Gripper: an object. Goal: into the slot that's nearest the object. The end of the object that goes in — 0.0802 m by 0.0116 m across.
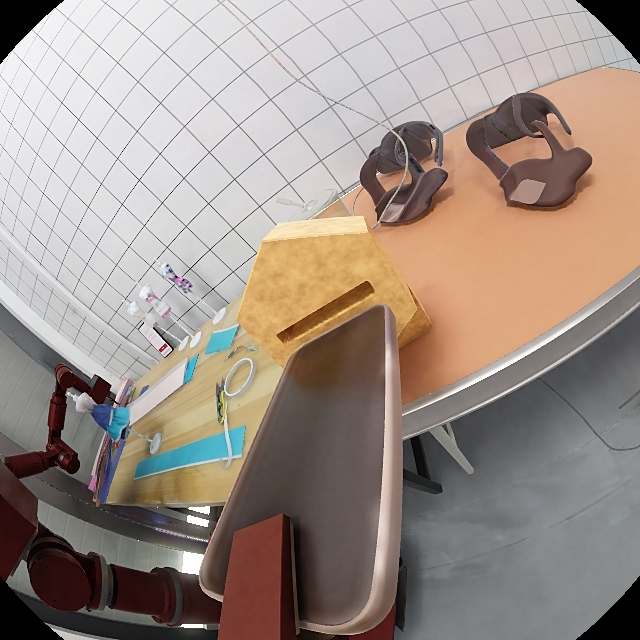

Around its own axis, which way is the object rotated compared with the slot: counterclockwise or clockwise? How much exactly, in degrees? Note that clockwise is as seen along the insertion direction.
Counterclockwise, 2 degrees

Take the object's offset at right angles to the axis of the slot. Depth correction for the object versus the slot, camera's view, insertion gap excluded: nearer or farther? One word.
nearer

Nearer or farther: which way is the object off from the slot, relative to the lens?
Farther

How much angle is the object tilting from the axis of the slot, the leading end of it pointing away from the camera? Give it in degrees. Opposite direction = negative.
1

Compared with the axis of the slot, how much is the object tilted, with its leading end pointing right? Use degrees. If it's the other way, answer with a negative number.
6

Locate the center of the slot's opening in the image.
[323, 315]

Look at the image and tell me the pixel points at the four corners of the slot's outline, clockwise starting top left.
[275, 335], [367, 279], [377, 293], [285, 346]

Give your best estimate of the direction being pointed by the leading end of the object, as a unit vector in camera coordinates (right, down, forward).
[0.18, -0.51, 0.84]

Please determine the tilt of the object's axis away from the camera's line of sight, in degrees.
34 degrees

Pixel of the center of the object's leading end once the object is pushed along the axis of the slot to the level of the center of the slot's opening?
[340, 320]
